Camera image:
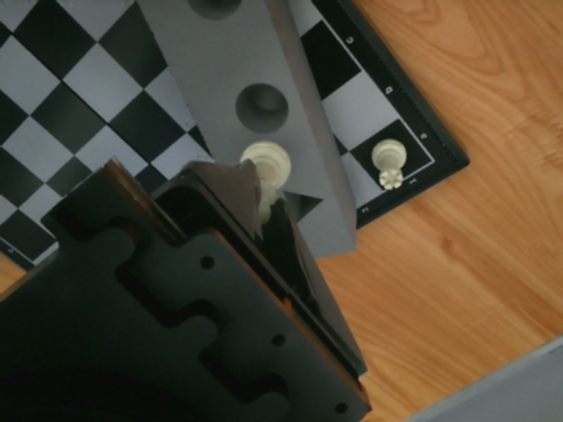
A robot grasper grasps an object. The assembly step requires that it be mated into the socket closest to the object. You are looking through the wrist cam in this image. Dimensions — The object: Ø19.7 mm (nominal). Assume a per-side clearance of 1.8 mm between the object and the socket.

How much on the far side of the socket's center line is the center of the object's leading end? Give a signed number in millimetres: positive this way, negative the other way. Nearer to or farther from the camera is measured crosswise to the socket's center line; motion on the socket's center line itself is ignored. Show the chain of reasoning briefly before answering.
Leading end at (265,163), socket at (261,109)
Gap along the axis ≈ 30.4 mm
Pushed straight in, it lands at (276,130)
Its miss has a component of 15.0 px away from the camera
Scale that way ≈ 2.08 px/mm
Offset = 15.0 / 2.08 = 7.2 mm
So: 7.2
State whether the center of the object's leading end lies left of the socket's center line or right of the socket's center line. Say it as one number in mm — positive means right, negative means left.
8.9
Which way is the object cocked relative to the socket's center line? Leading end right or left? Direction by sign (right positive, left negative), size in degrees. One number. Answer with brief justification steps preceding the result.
Leading end at (265,163)
10 mm back along its center line: (262,175)
If it were straight, that would be at (261,176)
The difference has a component of 0.0 px right
At about 2.66 px/mm, that's 0.0 / 2.66 = 0.0 mm
Its back end leans asin(0.0 / 10) = 0° that way
So: 0
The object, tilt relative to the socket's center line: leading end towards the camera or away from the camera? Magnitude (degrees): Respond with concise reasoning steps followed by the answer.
If it were straight, the object would be seen about 31° from end-on
It's seen about 26° from end-on
Its back end leans 31 - 26 = 5° towards the camera, so its leading end points away from the camera
So: away, 5 deg
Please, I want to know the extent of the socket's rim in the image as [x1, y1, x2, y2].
[235, 83, 288, 133]
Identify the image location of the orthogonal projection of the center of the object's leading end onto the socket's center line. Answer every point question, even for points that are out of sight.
(249,140)
